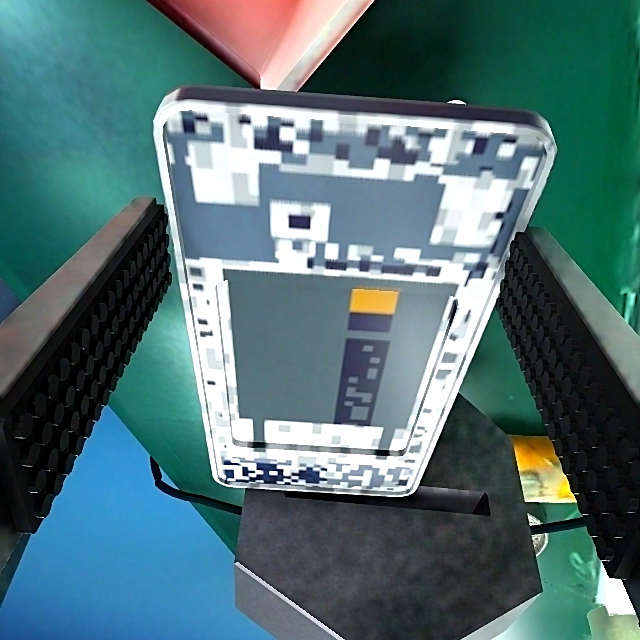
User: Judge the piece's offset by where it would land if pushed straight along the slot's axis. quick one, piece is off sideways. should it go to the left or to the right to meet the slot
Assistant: to the right
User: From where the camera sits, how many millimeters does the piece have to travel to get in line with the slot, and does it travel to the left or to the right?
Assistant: 29.2 mm, to the right
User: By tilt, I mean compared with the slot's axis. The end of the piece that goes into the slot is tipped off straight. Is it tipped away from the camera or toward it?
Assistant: away
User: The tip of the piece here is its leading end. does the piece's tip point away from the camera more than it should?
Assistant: yes
